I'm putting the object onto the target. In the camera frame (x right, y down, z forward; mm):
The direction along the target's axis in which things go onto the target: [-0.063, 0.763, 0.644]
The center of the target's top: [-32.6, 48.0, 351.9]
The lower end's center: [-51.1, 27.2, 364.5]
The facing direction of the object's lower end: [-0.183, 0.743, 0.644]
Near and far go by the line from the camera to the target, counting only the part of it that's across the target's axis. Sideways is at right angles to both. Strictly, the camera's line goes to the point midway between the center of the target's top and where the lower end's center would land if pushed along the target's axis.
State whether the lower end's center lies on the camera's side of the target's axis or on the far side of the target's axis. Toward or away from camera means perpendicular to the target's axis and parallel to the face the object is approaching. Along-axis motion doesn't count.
far side
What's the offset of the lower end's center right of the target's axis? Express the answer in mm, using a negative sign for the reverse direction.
-16.6
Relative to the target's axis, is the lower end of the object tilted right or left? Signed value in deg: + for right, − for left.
-7
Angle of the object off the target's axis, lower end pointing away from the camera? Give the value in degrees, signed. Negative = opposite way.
+1
